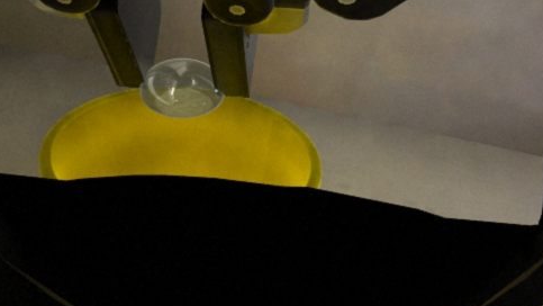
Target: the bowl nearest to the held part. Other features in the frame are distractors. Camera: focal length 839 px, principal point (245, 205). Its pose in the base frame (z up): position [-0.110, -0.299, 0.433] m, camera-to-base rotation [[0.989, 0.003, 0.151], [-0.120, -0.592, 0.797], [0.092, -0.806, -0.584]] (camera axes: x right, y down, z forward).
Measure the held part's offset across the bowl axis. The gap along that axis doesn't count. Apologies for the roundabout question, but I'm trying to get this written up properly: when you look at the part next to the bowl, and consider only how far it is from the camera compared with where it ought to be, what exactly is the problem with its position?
It's too far from the camera

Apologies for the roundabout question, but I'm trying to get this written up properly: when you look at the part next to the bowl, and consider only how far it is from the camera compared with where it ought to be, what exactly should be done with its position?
Move it closer to the camera

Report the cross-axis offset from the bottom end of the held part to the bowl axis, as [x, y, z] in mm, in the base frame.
[-0.6, -15.8, 0.0]

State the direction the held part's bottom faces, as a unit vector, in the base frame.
[0.05, -0.03, -1.00]

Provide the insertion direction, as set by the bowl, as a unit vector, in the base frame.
[0.00, 0.00, -1.00]

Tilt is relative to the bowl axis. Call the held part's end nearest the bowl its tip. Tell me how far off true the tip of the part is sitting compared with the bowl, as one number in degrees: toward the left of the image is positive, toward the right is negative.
-3°

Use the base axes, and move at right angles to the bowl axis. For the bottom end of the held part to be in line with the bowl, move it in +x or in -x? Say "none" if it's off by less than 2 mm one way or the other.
none

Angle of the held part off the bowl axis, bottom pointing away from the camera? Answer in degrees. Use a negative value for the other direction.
-1
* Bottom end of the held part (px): (182, 103)
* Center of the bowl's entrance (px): (183, 152)
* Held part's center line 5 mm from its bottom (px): (182, 82)
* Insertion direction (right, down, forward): [-0.09, 0.81, 0.58]
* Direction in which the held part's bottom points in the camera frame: [-0.04, 0.82, 0.57]
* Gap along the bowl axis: 3 mm
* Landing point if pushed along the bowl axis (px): (181, 114)
